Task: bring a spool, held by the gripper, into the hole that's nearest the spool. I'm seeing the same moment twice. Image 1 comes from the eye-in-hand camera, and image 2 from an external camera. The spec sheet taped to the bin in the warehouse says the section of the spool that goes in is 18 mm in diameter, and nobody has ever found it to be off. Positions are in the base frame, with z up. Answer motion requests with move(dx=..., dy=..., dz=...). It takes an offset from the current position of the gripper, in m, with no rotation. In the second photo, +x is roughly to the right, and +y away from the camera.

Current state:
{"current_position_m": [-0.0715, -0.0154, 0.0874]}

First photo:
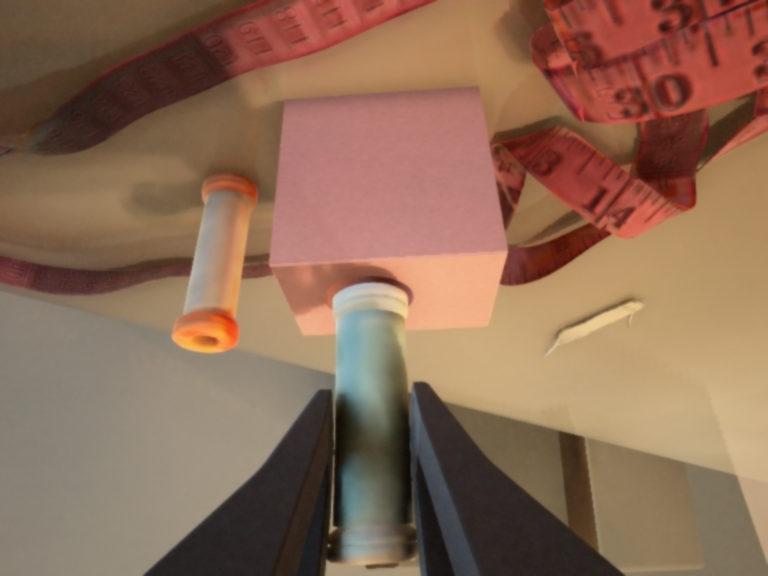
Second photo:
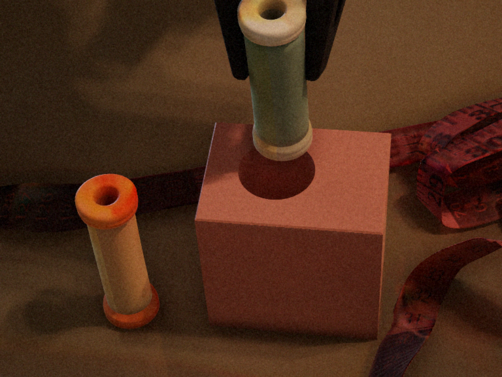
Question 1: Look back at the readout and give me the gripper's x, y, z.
[-0.0715, -0.0154, 0.0874]
